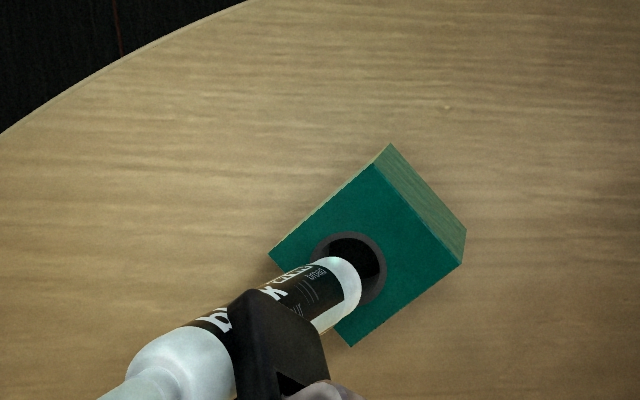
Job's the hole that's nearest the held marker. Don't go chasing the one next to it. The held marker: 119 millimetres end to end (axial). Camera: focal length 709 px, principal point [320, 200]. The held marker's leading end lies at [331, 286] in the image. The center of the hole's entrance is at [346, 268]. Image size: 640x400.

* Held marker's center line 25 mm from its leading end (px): [301, 305]
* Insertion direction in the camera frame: [0.24, -0.24, 0.94]
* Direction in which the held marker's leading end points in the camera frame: [0.33, -0.07, 0.94]
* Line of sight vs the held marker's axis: 21°
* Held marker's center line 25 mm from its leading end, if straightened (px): [310, 321]
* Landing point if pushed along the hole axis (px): [338, 275]

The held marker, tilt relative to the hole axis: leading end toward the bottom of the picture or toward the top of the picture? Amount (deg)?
9° down

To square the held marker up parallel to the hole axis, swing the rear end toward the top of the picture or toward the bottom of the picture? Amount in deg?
9° down

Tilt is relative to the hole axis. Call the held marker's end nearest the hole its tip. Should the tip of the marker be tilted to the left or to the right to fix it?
The tip should be tilted to the left.

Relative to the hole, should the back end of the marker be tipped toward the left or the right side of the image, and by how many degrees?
Toward the right side, 6 degrees

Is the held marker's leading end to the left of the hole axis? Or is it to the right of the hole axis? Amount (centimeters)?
0.2 cm left

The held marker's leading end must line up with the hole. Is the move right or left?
Right

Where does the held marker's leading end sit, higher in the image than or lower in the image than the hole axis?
Lower

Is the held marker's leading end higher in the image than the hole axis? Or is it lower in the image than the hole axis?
Lower
